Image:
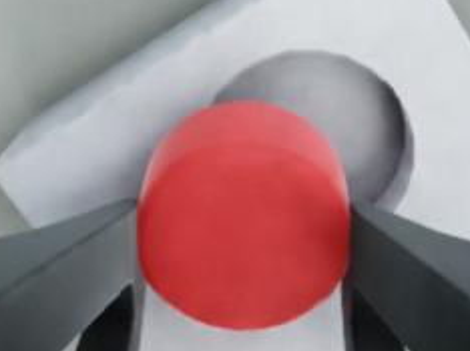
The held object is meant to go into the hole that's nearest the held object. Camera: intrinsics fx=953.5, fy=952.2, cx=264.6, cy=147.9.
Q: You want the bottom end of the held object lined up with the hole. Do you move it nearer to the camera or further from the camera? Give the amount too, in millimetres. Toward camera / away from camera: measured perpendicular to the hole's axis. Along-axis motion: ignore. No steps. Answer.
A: nearer, 4.0 mm
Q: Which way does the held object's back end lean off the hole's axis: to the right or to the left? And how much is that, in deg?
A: left, 1 degree
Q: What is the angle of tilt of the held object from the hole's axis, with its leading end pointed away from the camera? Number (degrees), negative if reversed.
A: -6
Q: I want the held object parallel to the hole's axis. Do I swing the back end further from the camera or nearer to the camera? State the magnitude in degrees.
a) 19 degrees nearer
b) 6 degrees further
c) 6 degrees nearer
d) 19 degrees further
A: c
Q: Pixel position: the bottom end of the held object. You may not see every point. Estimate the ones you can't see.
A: (245, 194)
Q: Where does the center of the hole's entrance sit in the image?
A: (305, 156)
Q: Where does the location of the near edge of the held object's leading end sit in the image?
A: (238, 100)
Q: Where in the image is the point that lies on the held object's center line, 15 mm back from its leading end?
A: (243, 243)
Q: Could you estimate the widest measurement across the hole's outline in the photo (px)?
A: 219 px
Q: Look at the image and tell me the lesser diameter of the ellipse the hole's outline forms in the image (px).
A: 206 px
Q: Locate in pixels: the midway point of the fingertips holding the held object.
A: (244, 241)
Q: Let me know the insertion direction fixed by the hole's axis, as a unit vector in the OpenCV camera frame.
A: [-0.01, -0.30, 0.95]
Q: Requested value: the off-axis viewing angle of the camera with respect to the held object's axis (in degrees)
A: 27 degrees
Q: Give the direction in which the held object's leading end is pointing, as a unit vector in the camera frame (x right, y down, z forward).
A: [0.00, -0.40, 0.91]
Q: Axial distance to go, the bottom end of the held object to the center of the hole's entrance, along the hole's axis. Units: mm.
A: 4.5 mm
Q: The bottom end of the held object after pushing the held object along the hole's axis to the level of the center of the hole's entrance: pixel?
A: (245, 184)
